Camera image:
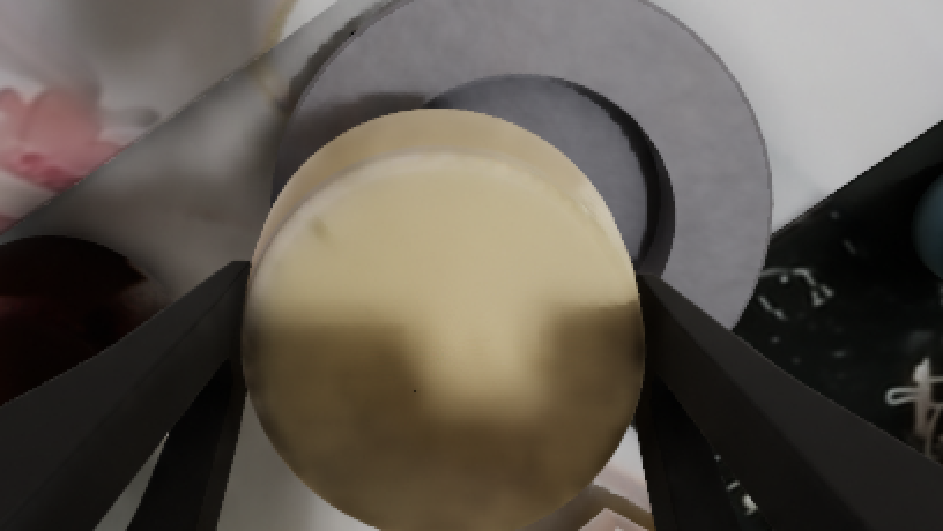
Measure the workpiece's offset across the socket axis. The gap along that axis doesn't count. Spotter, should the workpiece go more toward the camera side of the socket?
No

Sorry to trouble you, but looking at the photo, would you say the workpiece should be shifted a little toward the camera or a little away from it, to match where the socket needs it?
away

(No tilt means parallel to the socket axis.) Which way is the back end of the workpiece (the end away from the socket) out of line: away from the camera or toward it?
Toward it

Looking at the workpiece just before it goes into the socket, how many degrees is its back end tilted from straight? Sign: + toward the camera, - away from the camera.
+10°

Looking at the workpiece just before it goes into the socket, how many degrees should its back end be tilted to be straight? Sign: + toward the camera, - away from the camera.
-10°

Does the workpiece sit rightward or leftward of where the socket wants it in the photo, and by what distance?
Leftward, 16.6 mm

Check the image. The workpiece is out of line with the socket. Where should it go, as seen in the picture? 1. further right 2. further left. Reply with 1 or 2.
1

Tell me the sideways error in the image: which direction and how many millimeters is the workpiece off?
Left, 16.6 mm
